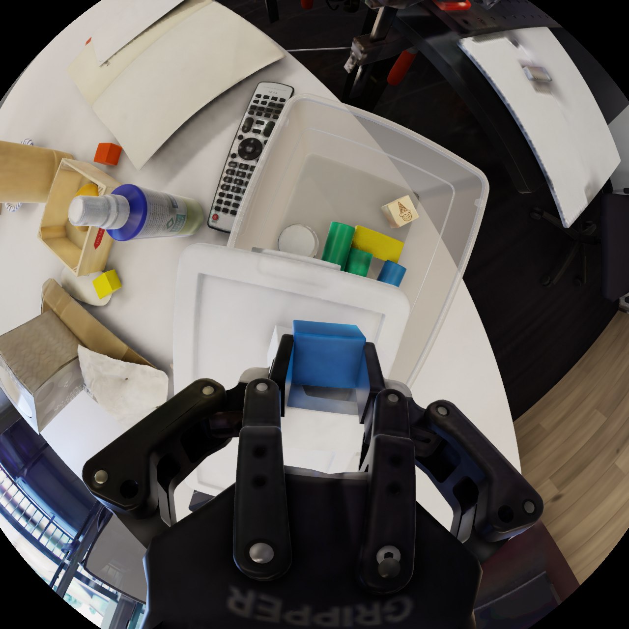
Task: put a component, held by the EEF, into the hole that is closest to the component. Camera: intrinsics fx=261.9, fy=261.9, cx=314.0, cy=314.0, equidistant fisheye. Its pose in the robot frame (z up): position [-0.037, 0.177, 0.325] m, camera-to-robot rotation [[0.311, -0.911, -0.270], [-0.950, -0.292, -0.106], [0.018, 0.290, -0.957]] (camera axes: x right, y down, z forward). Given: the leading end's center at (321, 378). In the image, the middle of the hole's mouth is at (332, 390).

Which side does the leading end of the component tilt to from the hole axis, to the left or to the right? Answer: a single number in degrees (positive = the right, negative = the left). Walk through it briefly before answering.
Leading end at (321, 378)
20 mm back along its center line: (325, 345)
If it were straight, that would be at (333, 346)
The difference has a component of 7.4 px to the left
At about 1.96 px/mm, that's 7.4 / 1.96 = 3.8 mm
Its back end leans asin(3.8 / 20) = 11° that way, so its leading end points to the right
=> 11

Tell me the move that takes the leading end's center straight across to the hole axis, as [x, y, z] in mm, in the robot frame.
[0.0, -8.1, 0.7]

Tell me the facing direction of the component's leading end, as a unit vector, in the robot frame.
[-0.98, -0.21, -0.05]

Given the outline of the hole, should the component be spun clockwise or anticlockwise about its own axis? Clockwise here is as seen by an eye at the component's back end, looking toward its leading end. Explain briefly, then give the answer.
Across its leading end, its midline runs from (287, 375) to (354, 380)
Matched to the hole, that would run from (287, 378) to (353, 377)
So it's rolled about 10° clockwise
=> Anticlockwise

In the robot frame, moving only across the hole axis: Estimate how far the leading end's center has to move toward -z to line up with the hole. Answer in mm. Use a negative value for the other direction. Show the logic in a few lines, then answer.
Move to the right ≈ 8.0 mm, along [0.00, -0.97, 0.26]
Move away from the viewer ≈ 1.4 mm, along [0.00, -0.26, -0.97]
z: 8.0 × 0.26 + 1.4 × -0.97 = 0.7 mm
=> -0.7

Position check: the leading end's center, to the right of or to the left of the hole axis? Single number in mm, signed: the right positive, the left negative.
-8.0

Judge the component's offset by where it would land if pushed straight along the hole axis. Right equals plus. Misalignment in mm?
-8.0 mm

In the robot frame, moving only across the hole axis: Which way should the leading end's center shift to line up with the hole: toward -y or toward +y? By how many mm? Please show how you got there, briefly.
Move to the right ≈ 8.0 mm, along [0.00, -0.97, 0.26]
Move away from the viewer ≈ 1.4 mm, along [0.00, -0.26, -0.97]
y: 8.0 × -0.97 + 1.4 × -0.26 = -8.1 mm
=> -y, 8.1 mm

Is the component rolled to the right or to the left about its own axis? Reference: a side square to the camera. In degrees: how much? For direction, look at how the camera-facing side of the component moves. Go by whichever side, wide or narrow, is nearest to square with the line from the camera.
Right, 6°

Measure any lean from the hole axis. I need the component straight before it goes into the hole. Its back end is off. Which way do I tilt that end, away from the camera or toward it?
Away from the camera.

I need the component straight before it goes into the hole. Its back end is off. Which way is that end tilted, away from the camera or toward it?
Toward the camera.
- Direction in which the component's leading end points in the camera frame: [-0.10, 0.94, 0.34]
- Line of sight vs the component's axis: 57°
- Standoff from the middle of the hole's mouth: 4.9 mm
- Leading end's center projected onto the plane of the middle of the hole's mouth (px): (318, 385)
